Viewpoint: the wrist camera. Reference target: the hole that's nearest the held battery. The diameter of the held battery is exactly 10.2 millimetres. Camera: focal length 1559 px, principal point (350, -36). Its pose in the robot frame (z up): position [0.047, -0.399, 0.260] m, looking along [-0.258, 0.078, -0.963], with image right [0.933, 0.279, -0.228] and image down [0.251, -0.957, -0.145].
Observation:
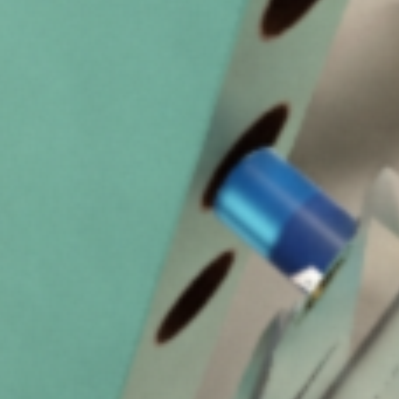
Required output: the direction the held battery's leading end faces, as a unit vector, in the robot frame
[-0.93, 0.35, -0.08]
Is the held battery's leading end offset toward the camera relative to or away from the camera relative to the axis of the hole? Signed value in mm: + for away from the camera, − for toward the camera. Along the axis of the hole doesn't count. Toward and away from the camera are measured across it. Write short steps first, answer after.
Leading end at (240, 179), hole at (246, 156)
Gap along the axis ≈ 3.0 mm
Pushed straight in, it lands at (221, 164)
Its miss has a component of 14.9 px toward the camera
Scale that way ≈ 2.08 px/mm
Offset = 14.9 / 2.08 = 7.2 mm
Final answer: -7.2
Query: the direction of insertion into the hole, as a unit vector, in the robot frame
[-0.93, 0.35, 0.00]
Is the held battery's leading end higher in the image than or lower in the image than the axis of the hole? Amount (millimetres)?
lower, 2.6 mm
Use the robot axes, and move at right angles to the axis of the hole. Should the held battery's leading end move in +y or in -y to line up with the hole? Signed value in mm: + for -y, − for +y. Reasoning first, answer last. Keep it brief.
Move down in the image ≈ -2.6 mm, along [-0.35, -0.92, 0.17]
Move away from the camera ≈ 7.1 mm, along [-0.06, -0.16, -0.99]
y: -2.6 × -0.92 + 7.1 × -0.16 = 1.3 mm
Final answer: -1.3
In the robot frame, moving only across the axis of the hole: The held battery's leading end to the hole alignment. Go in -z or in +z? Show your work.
Move down in the image ≈ -2.6 mm, along [-0.35, -0.92, 0.17]
Move away from the camera ≈ 7.1 mm, along [-0.06, -0.16, -0.99]
z: -2.6 × 0.17 + 7.1 × -0.99 = -7.5 mm
Final answer: -z
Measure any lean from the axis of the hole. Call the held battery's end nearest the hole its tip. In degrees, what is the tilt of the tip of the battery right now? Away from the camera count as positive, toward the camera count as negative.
+5°
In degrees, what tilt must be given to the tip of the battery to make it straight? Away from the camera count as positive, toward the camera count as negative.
-5°
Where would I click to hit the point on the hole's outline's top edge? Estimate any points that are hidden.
(286, 106)
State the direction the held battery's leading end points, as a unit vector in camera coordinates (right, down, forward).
[-0.75, -0.56, 0.35]
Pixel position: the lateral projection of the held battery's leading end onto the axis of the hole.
(264, 171)
